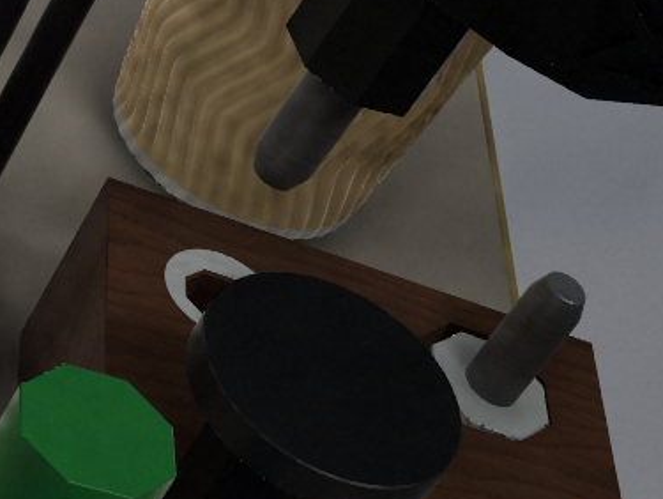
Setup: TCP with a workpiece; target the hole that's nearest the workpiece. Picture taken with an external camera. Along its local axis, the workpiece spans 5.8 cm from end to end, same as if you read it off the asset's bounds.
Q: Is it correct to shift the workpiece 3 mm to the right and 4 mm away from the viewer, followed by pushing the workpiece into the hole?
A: No. Swing the workpiece's rear end 4 deg to the left and 3 deg toward the viewer, pivoting on its leading end. Then make that move, and push it straight in.

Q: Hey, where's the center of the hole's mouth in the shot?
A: [222, 294]

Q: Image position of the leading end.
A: [272, 175]

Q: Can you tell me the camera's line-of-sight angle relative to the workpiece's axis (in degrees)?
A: 59 deg

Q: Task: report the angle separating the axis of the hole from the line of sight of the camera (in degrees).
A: 53 deg

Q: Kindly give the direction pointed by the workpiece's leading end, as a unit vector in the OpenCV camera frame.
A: [-0.52, 0.68, 0.51]

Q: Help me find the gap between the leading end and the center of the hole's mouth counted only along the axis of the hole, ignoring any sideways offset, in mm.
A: 27 mm

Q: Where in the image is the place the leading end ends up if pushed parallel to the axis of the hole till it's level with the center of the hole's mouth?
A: [198, 297]

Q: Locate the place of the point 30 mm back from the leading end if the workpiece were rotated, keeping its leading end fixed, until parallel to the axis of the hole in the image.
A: [361, 29]
